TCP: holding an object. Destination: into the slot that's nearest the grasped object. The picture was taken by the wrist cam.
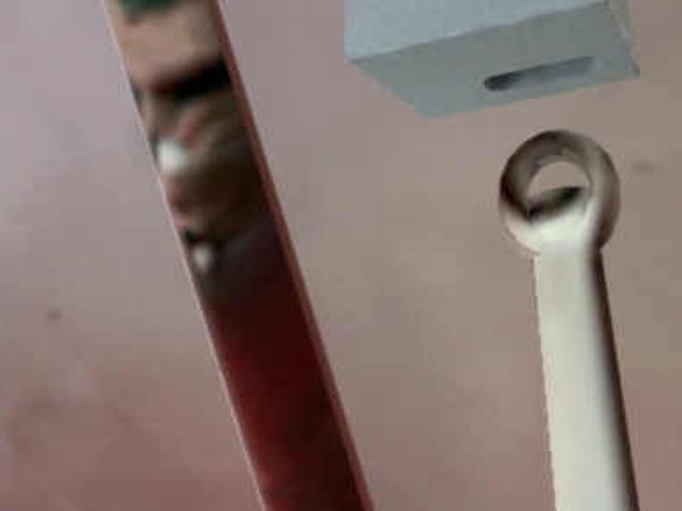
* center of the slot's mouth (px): (542, 74)
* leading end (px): (548, 129)
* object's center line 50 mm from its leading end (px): (577, 382)
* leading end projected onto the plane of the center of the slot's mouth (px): (540, 61)
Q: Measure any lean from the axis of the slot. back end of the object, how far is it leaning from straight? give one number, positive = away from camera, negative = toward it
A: -7°
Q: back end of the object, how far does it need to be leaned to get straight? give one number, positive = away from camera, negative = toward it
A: +7°
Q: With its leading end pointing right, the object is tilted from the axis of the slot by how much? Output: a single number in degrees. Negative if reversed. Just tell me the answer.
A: 0
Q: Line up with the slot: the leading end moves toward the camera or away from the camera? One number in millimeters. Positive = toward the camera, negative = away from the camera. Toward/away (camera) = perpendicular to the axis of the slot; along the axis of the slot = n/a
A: -7
